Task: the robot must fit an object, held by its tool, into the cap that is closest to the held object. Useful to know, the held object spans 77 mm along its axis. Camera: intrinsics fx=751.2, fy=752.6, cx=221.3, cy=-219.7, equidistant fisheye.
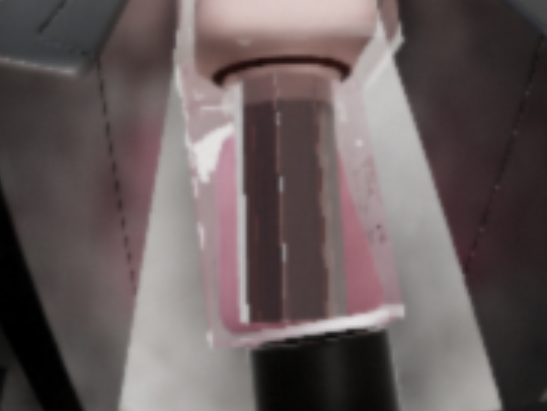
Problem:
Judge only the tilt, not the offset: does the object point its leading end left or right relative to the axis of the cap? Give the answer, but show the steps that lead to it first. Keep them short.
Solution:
Leading end at (293, 320)
30 mm back along its center line: (283, 91)
If it were straight, that would be at (262, 93)
The difference has a component of 20.9 px right
At about 7.73 px/mm, that's 20.9 / 7.73 = 2.7 mm
Its tail end leans asin(2.7 / 30) = 5° that way, so its leading end points left
So: Left
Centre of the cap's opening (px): (317, 337)
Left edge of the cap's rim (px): (256, 345)
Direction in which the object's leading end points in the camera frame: [0.02, 0.77, -0.63]
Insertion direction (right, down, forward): [0.11, 0.77, -0.63]
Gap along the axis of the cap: 2.5 mm
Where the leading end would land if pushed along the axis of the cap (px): (296, 340)
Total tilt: 5°
